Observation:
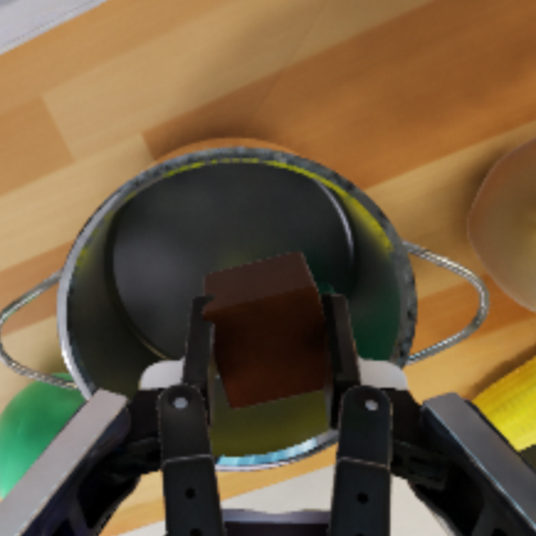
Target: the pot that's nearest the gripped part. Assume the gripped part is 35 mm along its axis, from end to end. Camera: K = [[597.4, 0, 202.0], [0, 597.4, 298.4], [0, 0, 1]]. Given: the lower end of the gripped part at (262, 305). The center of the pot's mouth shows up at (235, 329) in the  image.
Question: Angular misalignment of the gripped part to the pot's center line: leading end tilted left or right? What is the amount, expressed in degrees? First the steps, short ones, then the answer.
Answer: Leading end at (262, 305)
30 mm back along its center line: (270, 345)
If it were straight, that would be at (270, 346)
The difference has a component of 0.1 px right
At about 3.27 px/mm, that's 0.1 / 3.27 = 0.0 mm
Its back end leans asin(0.0 / 30) = 0° that way
Answer: 0°

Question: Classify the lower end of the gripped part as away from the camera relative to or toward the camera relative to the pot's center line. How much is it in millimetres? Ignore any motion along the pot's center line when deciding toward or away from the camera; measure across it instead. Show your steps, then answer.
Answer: Leading end at (262, 305), pot at (235, 329)
Gap along the axis ≈ 0.7 mm
Pushed straight in, it lands at (262, 304)
Its miss has a component of 21.1 px toward the camera
Scale that way ≈ 2.52 px/mm
Offset = 21.1 / 2.52 = 8.4 mm
Answer: toward, 8.4 mm

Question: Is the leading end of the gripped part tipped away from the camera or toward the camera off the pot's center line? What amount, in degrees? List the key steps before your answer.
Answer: If it were straight, the gripped part would be seen about 25° from end-on
It's seen about 24° from end-on
Its back end leans 25 - 24 = 1° toward the camera, so its leading end points away from the camera
Answer: away, 1°

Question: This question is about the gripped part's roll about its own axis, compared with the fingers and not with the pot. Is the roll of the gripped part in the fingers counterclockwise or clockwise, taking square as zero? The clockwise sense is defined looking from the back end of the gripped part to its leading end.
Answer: counterclockwise

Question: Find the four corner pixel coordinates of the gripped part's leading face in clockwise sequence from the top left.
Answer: (202, 273), (301, 248), (320, 336), (227, 358)

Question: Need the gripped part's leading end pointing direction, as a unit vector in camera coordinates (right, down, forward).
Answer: [0.01, -0.40, 0.92]

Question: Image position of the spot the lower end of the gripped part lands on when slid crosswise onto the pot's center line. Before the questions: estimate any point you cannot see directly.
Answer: (235, 330)
